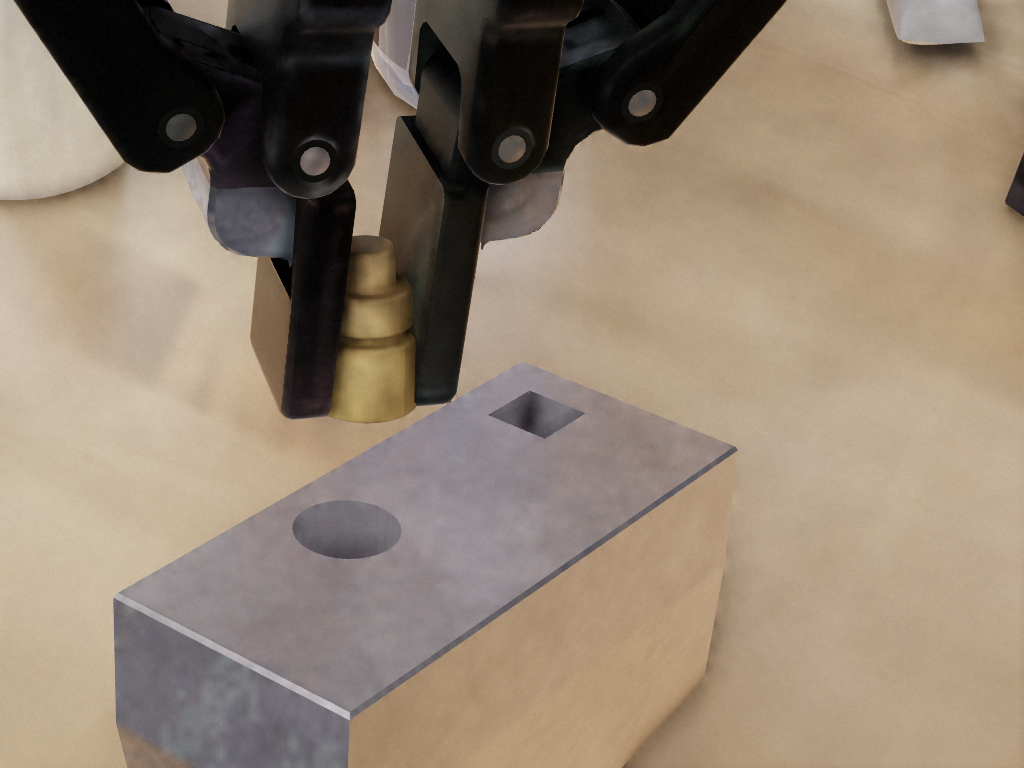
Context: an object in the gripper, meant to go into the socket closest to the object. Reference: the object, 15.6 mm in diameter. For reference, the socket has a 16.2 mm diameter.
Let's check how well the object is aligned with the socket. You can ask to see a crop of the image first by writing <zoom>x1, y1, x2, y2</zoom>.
<zoom>60, 190, 500, 630</zoom>
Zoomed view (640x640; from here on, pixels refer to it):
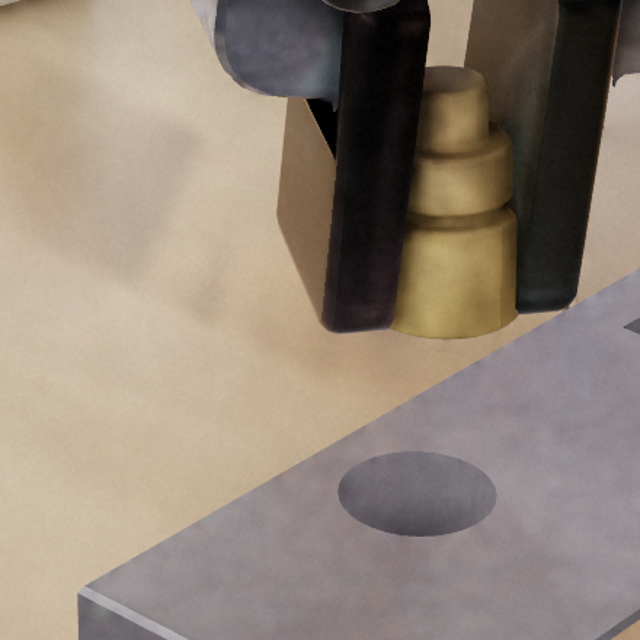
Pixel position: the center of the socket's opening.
(417, 493)
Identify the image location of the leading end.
(443, 309)
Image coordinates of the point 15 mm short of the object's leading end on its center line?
(445, 167)
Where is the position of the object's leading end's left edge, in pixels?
(364, 308)
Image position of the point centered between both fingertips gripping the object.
(421, 271)
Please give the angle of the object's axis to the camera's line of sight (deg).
66
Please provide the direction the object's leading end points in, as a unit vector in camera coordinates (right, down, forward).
[-0.04, 0.92, 0.40]
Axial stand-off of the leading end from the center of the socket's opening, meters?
0.020 m
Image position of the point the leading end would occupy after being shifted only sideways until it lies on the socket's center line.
(423, 316)
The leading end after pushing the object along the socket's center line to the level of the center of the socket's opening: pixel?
(437, 485)
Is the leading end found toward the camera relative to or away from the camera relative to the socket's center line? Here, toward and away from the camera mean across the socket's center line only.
away
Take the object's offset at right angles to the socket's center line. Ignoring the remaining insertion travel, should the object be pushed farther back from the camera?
No.
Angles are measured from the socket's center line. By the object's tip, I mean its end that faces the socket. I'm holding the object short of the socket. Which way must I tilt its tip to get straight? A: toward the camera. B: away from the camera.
B
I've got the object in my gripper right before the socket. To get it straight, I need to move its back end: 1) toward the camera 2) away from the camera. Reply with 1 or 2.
1
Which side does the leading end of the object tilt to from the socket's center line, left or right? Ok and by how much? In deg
1 degree right
